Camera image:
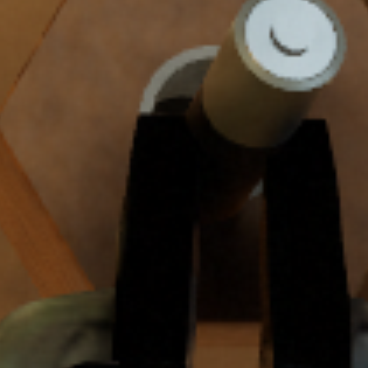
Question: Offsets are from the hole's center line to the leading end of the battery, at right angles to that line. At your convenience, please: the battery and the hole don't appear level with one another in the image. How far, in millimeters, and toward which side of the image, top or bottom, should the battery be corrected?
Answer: Toward the top, 7 mm

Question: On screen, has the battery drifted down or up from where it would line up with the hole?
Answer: Down

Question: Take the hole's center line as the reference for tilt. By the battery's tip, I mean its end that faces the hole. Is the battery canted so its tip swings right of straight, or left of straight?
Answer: Left

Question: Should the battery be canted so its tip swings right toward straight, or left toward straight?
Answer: Right

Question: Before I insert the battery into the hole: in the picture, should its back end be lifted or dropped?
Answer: Dropped

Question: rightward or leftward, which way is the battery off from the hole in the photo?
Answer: leftward

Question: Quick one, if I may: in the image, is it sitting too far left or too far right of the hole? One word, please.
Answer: left
